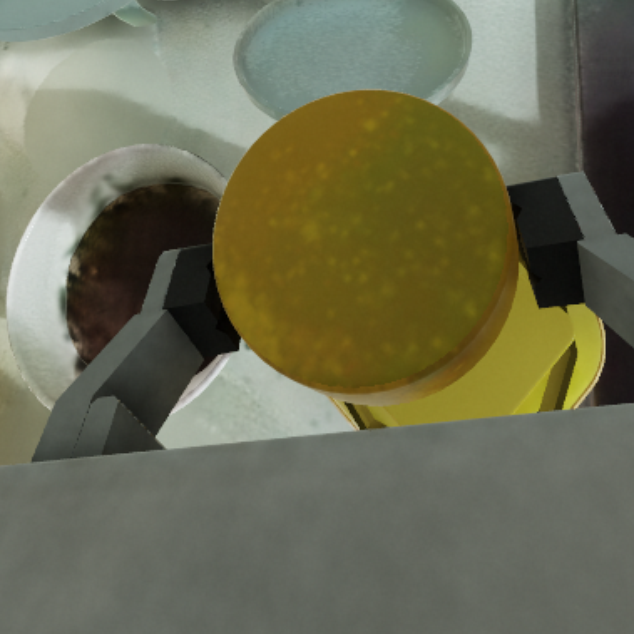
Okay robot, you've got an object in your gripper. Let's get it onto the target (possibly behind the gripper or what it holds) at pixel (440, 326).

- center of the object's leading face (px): [372, 247]
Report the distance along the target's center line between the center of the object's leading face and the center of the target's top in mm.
Unclear when looking along the axis: about 0 to 10 mm. A side view would help.
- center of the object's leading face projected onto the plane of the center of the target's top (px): [375, 252]
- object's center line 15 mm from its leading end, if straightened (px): [364, 237]
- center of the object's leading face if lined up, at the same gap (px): [440, 325]
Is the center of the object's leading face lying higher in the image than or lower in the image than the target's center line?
higher
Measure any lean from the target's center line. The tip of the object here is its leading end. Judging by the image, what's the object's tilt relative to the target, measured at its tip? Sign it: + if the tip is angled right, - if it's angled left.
7.0°
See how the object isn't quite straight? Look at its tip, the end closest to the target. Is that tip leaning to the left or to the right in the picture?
Right
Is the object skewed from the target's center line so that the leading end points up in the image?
no
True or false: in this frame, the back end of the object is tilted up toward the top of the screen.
True
